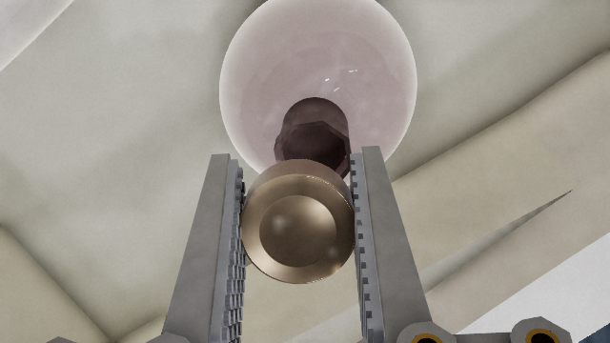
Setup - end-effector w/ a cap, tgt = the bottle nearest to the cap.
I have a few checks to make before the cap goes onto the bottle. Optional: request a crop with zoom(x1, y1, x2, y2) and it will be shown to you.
zoom(190, 90, 390, 290)
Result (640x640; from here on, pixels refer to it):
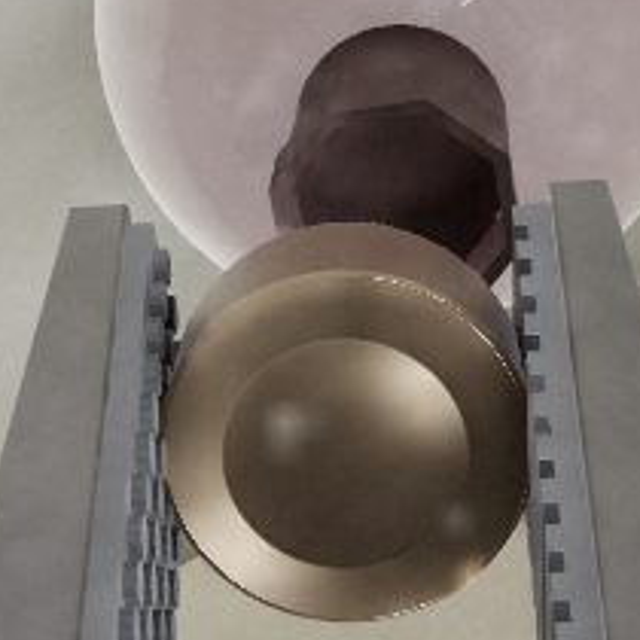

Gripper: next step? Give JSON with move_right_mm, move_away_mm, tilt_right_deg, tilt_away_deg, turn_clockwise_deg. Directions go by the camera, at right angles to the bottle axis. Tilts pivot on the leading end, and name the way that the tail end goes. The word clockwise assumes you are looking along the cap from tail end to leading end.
{"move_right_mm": 2.7, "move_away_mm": -6.5, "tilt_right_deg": -1, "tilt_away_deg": 6, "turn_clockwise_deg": 0}

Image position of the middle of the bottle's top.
(395, 220)

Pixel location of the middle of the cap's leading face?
(350, 388)

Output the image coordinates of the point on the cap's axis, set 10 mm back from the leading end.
(348, 433)

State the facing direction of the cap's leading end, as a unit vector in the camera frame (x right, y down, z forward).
[0.01, -0.29, 0.96]

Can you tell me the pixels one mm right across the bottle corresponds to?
10.8

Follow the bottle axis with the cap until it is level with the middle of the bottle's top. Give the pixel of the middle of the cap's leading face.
(360, 281)
